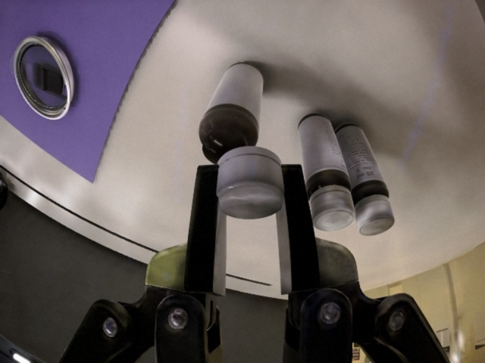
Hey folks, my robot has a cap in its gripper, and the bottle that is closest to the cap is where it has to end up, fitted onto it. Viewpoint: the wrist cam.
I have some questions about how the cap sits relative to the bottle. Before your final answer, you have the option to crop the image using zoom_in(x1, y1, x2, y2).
zoom_in(150, 60, 340, 250)
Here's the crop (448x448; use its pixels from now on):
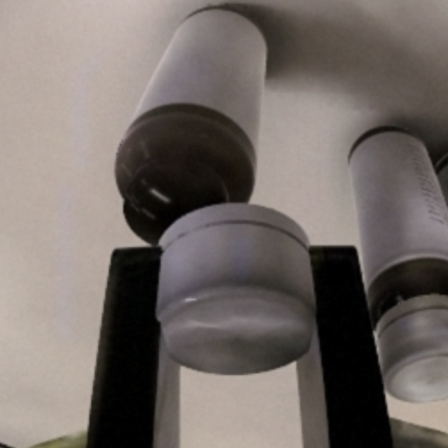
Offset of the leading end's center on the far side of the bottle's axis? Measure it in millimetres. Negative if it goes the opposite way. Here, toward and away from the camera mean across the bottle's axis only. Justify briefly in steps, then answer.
Leading end at (234, 256), bottle at (173, 216)
Gap along the axis ≈ 8.6 mm
Pushed straight on, it lands at (239, 215)
Its miss has a component of 12.8 px toward the camera
Scale that way ≈ 4.81 px/mm
Offset = 12.8 / 4.81 = 2.7 mm
Answer: -2.7
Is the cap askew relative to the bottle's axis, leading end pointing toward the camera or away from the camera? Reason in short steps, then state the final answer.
Leading end at (234, 256)
10 mm back along its center line: (236, 316)
If it were straight, that would be at (226, 314)
The difference has a component of 1.6 px away from the camera
At about 4.74 px/mm, that's 1.6 / 4.74 = 0.3 mm
Its tail end leans asin(0.3 / 10) = 2° that way, so its leading end points toward the camera
Answer: toward
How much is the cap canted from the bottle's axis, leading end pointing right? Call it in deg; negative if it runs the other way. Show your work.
Leading end at (234, 256)
10 mm back along its center line: (236, 316)
If it were straight, that would be at (226, 314)
The difference has a component of 9.9 px right
At about 7.89 px/mm, that's 9.9 / 7.89 = 1.3 mm
Its tail end leans asin(1.3 / 10) = 7° that way, so its leading end points left
Answer: -7
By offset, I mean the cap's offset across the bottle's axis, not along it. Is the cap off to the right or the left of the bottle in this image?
The right
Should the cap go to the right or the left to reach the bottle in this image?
The left
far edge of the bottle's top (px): (168, 251)
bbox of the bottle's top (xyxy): [122, 174, 225, 252]
